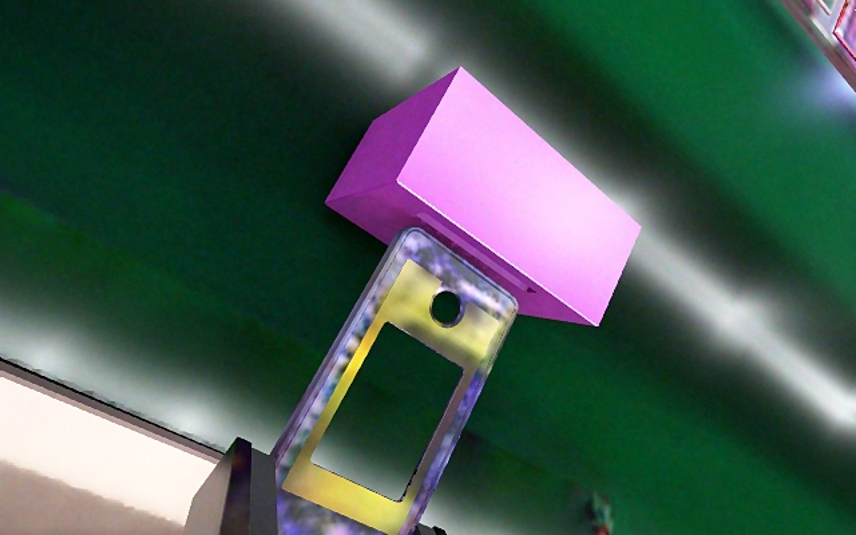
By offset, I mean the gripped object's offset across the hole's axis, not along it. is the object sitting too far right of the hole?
no

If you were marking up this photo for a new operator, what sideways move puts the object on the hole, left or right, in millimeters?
Right, 3 mm

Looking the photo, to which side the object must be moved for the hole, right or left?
Right

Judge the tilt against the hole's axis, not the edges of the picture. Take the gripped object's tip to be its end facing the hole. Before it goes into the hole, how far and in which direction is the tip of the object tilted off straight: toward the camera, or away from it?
4° away from the camera

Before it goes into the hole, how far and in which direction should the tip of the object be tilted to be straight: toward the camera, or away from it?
4° toward the camera

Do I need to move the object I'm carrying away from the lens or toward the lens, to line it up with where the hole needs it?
I need to move it away from the lens.

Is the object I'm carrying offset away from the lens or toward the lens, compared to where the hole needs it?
It's offset toward the lens.
